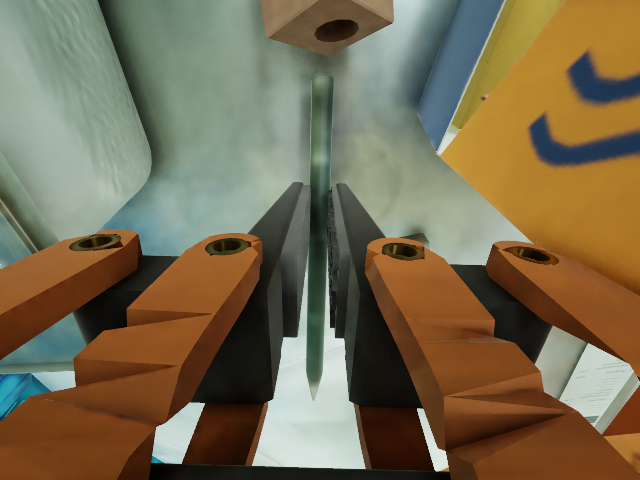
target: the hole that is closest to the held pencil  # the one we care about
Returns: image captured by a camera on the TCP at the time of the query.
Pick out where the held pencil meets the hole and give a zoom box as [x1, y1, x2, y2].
[220, 0, 410, 190]
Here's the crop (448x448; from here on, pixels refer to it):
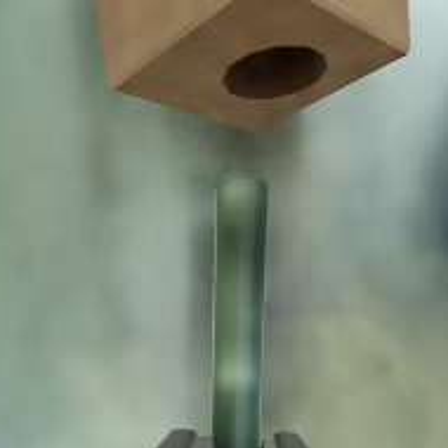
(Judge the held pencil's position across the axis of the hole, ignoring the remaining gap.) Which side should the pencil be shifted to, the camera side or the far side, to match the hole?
The camera side, 19 mm.
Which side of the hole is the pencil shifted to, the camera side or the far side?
The far side, 19 mm.
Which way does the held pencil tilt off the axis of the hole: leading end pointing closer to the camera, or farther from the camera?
farther
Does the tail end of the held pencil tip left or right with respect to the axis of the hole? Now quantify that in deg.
8.0 degrees left
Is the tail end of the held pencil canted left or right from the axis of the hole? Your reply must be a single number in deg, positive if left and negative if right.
8.0
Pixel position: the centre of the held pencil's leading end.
x=242, y=180
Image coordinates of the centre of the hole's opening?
x=274, y=74
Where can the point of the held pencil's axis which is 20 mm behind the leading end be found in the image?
x=238, y=317
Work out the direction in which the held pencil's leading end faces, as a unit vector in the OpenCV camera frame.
[0.03, -0.97, -0.23]
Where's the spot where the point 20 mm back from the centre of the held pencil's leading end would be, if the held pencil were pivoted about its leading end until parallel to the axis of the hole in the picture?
x=256, y=317
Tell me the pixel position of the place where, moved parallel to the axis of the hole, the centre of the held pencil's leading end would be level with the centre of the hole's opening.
x=238, y=140
